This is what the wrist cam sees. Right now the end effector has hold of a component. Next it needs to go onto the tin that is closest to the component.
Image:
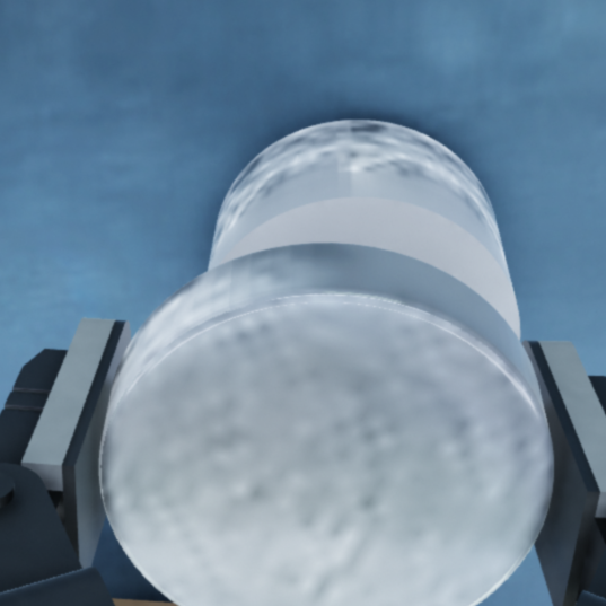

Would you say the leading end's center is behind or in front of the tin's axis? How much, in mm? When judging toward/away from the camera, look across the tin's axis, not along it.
13.0 mm in front
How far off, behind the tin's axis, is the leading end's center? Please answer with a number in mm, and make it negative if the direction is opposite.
-13.0
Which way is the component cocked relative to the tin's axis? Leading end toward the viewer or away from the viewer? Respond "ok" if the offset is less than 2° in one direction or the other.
ok
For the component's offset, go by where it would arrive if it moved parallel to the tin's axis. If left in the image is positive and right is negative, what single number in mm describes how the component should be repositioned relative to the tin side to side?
-5.4 mm
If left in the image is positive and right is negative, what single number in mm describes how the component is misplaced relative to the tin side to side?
+5.4 mm
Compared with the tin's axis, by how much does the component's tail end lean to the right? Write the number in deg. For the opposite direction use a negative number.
+1
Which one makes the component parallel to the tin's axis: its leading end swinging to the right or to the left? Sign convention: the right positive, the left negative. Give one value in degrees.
+1
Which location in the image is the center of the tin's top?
(357, 341)
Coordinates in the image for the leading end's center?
(323, 432)
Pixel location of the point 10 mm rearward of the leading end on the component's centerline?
(324, 478)
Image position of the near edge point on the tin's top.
(358, 195)
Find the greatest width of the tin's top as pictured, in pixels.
324
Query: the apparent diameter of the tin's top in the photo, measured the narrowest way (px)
266
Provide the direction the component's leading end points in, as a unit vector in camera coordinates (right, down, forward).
[0.03, -0.46, 0.89]
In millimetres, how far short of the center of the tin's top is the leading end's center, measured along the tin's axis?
43.0 mm
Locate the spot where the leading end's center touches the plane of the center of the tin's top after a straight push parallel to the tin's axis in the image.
(326, 279)
